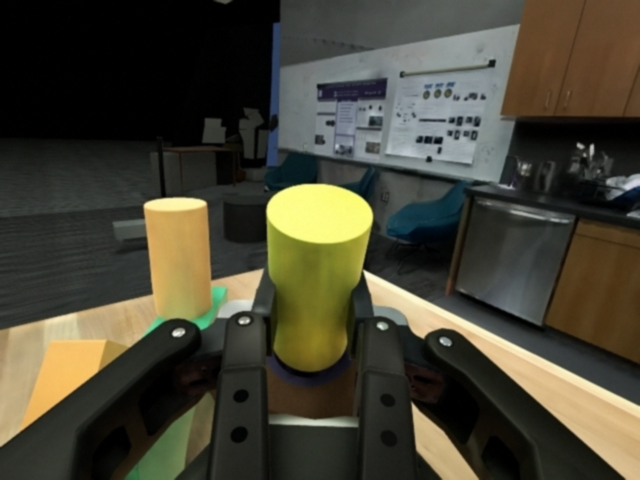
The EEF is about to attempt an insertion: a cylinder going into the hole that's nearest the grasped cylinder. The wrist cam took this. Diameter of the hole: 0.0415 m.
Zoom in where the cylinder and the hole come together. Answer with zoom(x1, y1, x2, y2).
zoom(150, 140, 460, 450)
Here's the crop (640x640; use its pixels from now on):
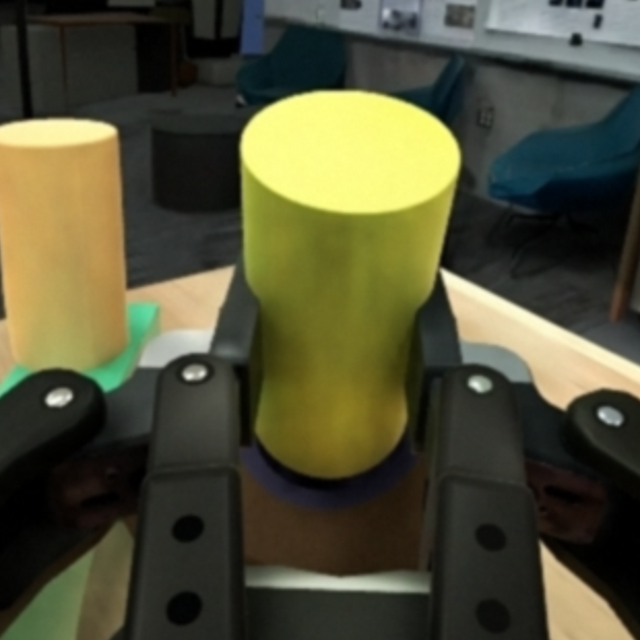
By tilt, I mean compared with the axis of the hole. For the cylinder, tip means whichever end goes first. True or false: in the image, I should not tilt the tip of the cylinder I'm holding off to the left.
True
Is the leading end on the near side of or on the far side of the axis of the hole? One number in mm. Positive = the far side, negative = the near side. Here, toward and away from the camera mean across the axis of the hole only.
-3
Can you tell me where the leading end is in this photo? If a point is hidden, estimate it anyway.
x=330, y=404
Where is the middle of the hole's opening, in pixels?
x=332, y=411
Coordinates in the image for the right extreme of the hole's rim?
x=413, y=397
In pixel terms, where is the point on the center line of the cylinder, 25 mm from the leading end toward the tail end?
x=336, y=336
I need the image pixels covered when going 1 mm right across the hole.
4.0
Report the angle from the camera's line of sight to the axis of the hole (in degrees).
34
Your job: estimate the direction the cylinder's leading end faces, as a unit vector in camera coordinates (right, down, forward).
[-0.07, 0.78, 0.62]
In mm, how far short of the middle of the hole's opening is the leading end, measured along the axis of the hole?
7 mm
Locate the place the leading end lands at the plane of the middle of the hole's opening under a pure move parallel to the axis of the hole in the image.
x=332, y=420
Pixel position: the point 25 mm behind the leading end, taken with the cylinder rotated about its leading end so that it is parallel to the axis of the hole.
x=320, y=337
